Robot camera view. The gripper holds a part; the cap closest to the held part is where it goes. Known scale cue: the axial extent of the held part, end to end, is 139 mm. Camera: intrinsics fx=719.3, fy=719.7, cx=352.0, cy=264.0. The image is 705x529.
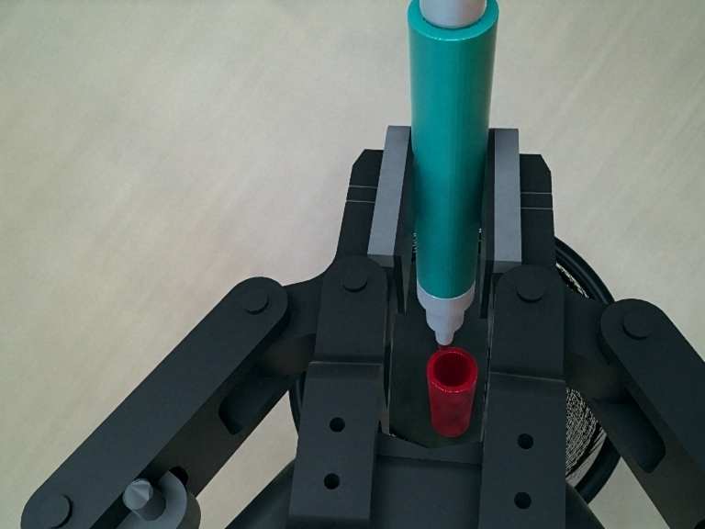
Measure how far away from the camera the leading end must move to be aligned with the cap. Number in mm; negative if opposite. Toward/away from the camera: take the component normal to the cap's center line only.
-2
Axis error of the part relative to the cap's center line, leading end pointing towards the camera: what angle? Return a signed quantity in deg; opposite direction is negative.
-1
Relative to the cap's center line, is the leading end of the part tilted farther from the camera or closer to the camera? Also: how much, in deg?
Farther, 1 deg
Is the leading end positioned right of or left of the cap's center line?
Left
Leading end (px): (444, 348)
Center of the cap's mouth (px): (452, 369)
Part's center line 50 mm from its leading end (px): (446, 261)
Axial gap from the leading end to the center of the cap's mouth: 11 mm
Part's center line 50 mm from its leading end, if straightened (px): (445, 259)
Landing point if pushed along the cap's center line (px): (443, 364)
